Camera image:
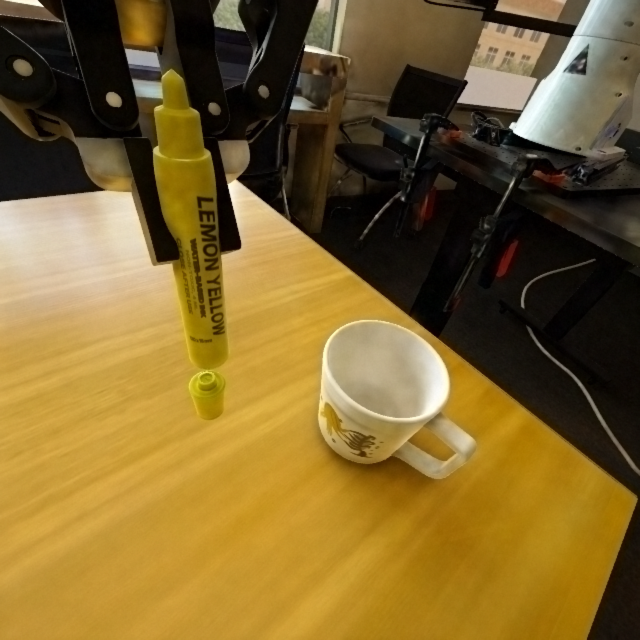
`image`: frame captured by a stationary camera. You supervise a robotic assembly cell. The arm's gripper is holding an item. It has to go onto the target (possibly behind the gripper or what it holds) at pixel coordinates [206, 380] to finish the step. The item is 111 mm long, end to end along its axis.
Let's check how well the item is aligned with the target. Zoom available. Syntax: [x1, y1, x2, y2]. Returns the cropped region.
[160, 310, 260, 410]
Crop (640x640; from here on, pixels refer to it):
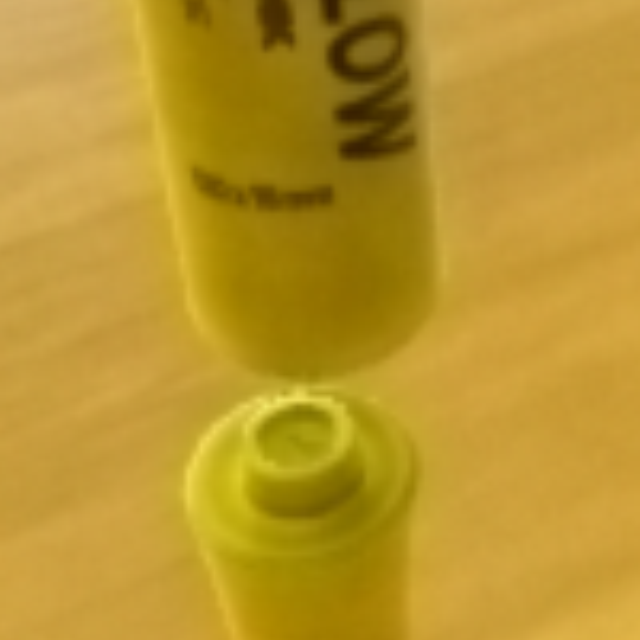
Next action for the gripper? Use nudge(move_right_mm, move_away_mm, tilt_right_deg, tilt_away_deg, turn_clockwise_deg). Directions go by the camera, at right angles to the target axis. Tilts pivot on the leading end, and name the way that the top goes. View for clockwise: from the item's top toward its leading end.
nudge(-2.9, 1.6, 1, 0, 0)
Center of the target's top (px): (299, 448)
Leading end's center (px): (319, 292)
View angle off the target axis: 37°
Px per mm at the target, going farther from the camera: 9.9
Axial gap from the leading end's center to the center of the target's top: 21.1 mm
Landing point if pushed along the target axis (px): (338, 458)
